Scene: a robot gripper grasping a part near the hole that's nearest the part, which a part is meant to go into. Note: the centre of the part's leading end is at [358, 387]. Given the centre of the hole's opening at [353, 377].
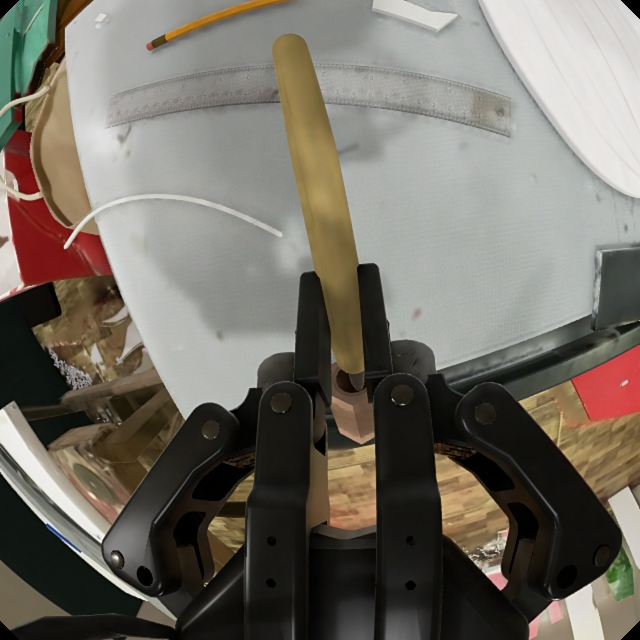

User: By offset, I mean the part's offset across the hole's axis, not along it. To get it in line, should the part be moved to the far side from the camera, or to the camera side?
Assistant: To the far side from the camera, 8 mm.

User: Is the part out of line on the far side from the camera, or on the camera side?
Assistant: On the camera side, 8 mm.

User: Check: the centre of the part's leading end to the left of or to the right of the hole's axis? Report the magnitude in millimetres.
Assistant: right, 2 mm

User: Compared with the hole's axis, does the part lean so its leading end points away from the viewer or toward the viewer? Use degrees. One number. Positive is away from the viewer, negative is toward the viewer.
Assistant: -5

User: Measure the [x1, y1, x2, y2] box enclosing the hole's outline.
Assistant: [336, 363, 370, 393]

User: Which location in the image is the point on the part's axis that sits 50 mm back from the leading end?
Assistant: [343, 302]

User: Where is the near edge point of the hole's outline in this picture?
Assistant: [356, 392]

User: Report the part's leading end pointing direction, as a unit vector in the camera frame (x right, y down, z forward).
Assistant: [0.19, 0.73, 0.65]

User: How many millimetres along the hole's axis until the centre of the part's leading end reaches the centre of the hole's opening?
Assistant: 4 mm

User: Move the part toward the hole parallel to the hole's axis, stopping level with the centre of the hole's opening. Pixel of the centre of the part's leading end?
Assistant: [359, 391]
